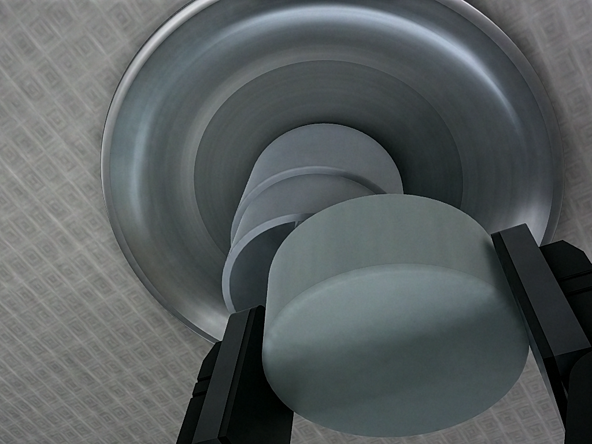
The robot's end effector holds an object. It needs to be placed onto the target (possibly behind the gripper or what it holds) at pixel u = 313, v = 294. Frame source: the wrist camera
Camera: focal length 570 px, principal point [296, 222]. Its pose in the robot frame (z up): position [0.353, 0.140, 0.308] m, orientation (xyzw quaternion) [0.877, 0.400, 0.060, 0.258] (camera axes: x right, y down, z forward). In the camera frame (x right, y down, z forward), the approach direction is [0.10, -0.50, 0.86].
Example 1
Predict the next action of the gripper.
Tilt the object's back end 4 deg to the left and 8 deg toward the viewer, pivoting on its leading end. Move the object 16.1 mm to the left and 7.2 mm away from the viewer. Then slide it straight on.
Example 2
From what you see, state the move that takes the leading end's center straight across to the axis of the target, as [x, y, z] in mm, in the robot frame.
[-5.4, -16.8, 0.0]
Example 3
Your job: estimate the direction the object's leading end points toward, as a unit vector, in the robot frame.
[-0.15, 0.04, -0.99]
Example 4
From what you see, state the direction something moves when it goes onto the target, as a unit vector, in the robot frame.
[0.00, 0.00, -1.00]
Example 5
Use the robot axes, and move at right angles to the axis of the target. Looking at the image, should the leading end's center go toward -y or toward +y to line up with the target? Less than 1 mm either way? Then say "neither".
-y
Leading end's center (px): [382, 286]
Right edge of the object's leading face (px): [498, 286]
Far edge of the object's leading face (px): [374, 359]
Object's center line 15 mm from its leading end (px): [389, 338]
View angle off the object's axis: 45 deg
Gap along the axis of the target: 5.2 mm
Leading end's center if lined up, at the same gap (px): [311, 307]
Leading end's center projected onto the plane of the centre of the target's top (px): [381, 273]
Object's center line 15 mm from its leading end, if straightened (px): [384, 330]
